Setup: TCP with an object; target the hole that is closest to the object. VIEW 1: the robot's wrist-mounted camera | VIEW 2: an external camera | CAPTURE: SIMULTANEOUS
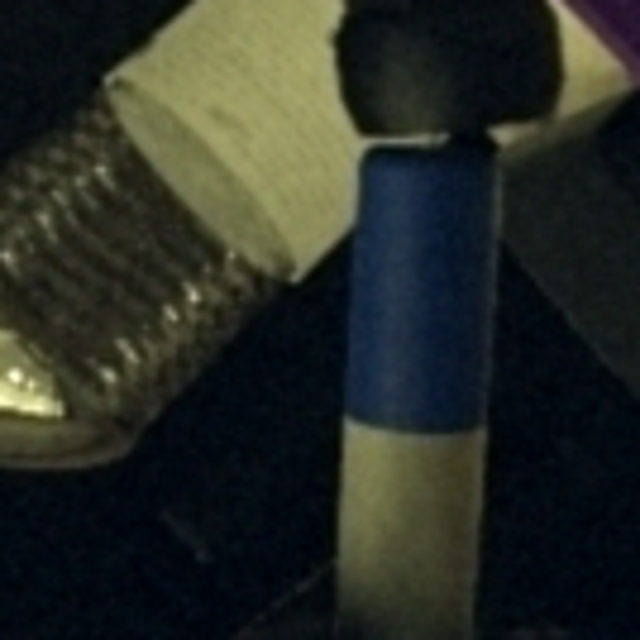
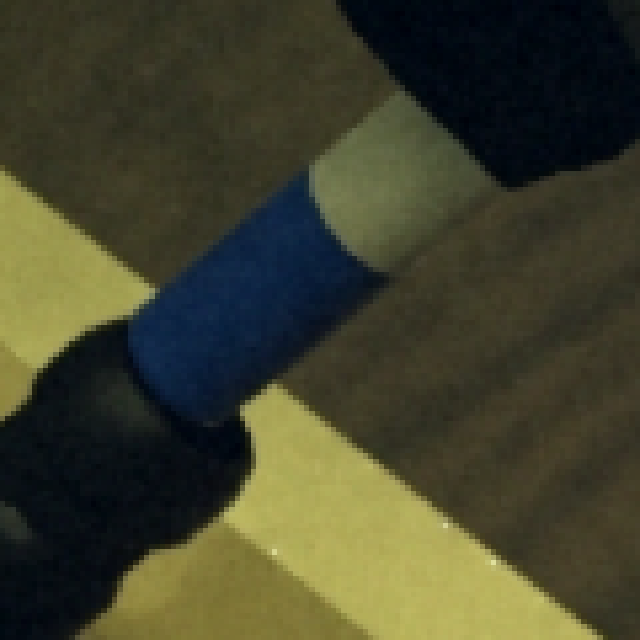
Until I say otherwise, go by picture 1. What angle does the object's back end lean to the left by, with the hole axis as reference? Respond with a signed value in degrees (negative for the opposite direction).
+10
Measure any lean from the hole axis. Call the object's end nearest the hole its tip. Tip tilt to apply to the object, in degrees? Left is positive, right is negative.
+10°
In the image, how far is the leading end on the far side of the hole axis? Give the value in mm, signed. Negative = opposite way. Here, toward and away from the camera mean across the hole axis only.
-1.7
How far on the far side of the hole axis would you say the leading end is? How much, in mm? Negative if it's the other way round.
-1.7
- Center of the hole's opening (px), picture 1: [457, 125]
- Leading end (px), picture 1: [430, 148]
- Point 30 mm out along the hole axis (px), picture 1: [510, 585]
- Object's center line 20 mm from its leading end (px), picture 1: [412, 464]
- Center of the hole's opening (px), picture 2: [186, 395]
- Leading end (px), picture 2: [174, 371]
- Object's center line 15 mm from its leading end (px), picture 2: [341, 234]
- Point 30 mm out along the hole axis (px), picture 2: [545, 89]
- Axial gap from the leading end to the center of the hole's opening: 1.1 mm
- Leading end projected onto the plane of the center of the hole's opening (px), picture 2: [160, 382]
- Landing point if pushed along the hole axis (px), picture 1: [428, 130]
